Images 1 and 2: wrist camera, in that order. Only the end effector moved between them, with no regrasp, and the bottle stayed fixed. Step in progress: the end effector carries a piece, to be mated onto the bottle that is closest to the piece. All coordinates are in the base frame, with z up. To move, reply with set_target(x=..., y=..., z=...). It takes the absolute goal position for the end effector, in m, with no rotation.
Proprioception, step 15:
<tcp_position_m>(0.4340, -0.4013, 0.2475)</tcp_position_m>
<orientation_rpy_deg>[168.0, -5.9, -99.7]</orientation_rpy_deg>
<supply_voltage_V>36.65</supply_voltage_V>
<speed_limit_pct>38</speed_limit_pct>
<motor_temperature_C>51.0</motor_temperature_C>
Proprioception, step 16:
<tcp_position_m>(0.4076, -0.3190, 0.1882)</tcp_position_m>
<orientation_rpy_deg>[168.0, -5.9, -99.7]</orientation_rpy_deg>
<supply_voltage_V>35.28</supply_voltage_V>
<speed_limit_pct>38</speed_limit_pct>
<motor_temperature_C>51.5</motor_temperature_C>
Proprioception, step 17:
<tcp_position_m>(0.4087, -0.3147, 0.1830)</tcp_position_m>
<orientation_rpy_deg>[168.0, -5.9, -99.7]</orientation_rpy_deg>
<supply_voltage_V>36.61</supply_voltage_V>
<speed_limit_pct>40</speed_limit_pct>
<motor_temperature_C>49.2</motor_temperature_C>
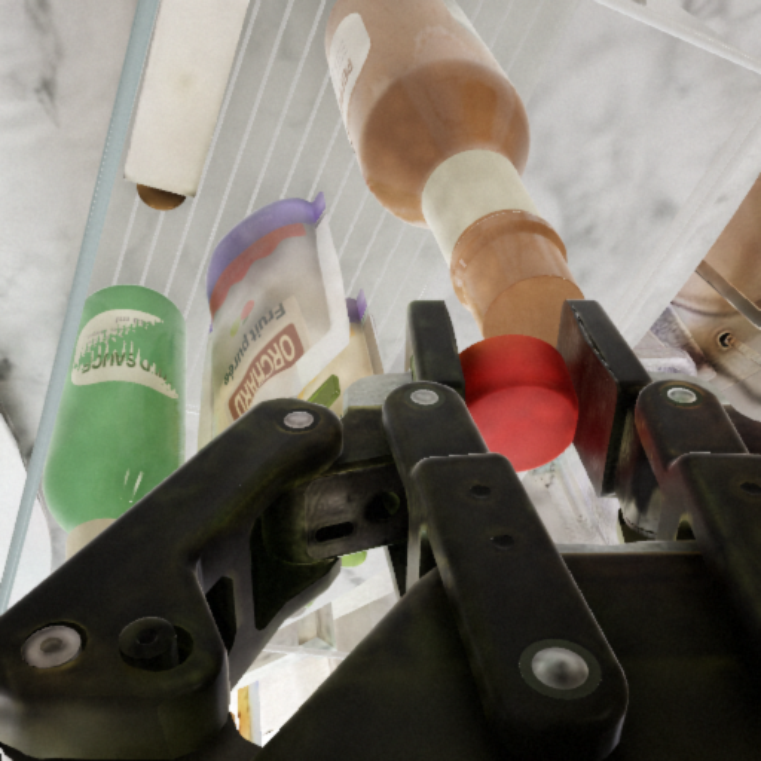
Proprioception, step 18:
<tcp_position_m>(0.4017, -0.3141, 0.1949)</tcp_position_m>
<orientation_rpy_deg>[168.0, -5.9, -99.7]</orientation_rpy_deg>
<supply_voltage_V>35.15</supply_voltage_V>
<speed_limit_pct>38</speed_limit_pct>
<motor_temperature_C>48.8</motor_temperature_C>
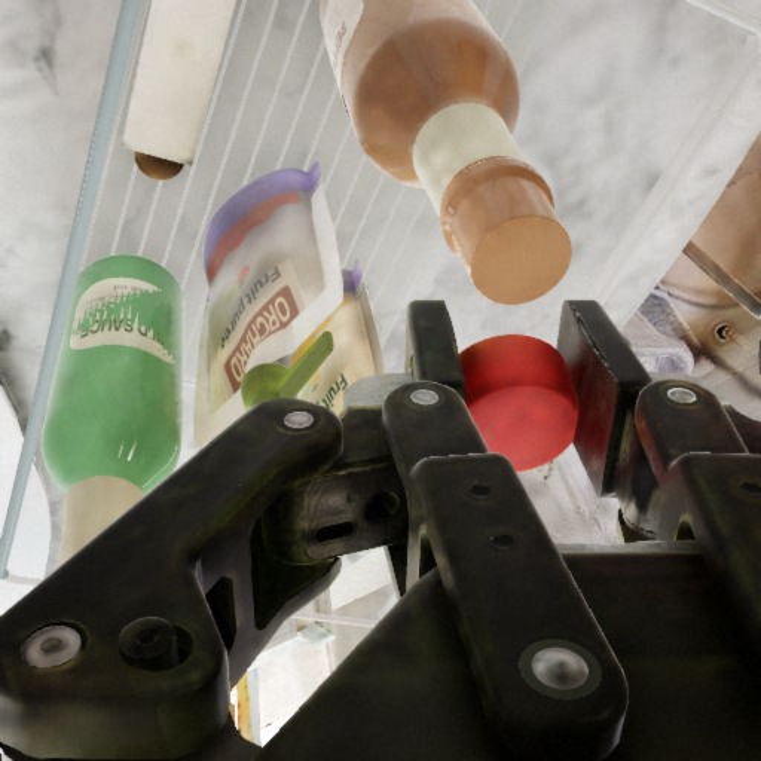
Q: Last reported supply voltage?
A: 35.15 V
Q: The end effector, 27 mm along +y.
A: set_target(x=0.4017, y=-0.2871, z=0.1949)
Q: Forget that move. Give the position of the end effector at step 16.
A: (0.4076, -0.3190, 0.1882)
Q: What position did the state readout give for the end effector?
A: (0.4017, -0.3141, 0.1949)
